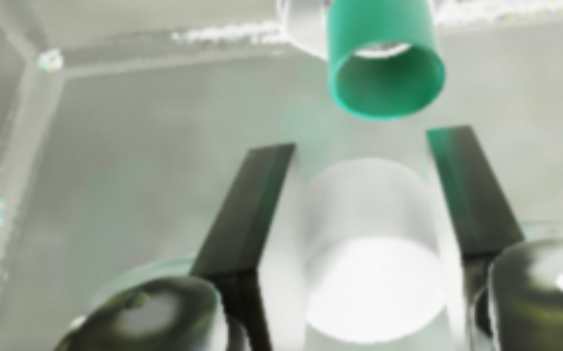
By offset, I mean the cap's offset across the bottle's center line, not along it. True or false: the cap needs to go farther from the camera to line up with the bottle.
False
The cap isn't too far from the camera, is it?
Yes, it is.
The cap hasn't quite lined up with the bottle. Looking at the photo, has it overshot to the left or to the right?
It has overshot to the left.
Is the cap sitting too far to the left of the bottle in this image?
Yes
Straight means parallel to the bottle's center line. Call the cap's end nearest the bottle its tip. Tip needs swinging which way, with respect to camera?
Toward the camera.
